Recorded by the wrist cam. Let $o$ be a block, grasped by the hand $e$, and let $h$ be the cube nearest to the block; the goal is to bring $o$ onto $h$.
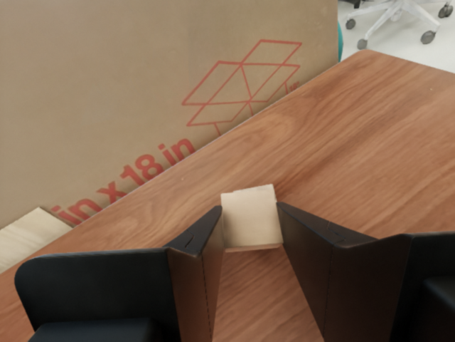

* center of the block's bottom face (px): (248, 224)
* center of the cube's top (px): (255, 205)
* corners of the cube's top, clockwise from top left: (232, 190), (272, 183), (282, 223), (236, 230)
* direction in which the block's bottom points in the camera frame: [0.03, 0.49, 0.87]
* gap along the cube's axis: 10 mm
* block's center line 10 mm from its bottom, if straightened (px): (245, 217)
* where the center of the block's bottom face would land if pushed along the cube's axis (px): (251, 230)
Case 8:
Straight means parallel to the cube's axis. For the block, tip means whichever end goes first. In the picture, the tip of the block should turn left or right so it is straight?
right
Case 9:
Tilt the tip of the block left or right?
Right
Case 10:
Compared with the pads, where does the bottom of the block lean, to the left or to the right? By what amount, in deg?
0°
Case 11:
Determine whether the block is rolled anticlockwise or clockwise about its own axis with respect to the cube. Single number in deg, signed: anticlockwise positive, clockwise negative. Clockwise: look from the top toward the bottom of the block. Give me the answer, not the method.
0
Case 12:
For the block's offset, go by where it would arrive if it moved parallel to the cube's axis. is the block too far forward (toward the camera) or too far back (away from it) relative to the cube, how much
too far forward, 14 mm
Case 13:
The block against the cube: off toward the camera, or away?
toward the camera
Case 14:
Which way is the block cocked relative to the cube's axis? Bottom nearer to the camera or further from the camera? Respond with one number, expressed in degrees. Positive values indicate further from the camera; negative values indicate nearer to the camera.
10
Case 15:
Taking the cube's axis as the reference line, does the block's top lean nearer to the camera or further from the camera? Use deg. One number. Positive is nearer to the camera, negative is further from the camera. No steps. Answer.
10
